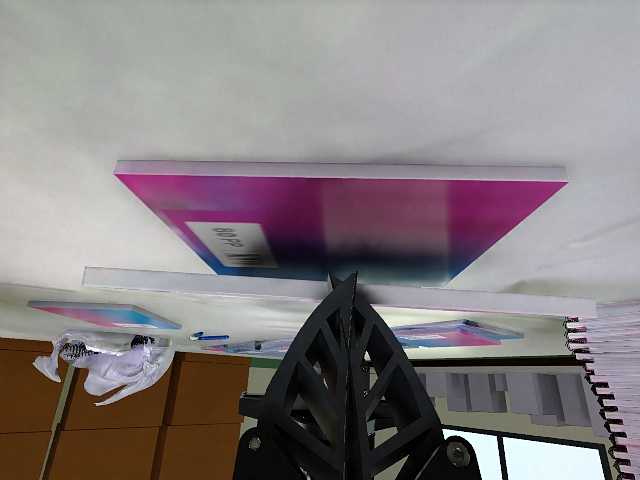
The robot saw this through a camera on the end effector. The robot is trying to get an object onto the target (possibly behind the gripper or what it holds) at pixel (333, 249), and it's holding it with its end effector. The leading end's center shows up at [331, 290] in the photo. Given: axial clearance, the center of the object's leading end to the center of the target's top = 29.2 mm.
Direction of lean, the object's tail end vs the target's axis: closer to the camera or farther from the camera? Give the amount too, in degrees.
farther, 11°
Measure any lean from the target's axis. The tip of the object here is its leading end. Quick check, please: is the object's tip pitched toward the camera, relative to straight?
Yes
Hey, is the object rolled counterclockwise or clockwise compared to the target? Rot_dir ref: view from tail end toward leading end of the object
clockwise
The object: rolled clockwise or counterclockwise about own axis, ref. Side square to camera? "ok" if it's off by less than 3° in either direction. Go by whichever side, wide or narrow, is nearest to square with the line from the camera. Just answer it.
ok
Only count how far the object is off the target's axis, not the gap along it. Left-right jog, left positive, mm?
-1 mm
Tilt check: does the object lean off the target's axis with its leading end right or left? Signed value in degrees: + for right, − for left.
2
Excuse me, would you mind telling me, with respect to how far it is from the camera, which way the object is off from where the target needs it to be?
Too near the camera
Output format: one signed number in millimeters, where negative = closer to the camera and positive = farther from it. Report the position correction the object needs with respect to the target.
7
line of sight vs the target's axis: 70°
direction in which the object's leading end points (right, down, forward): [0.06, -0.98, 0.18]
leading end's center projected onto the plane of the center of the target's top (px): [332, 245]
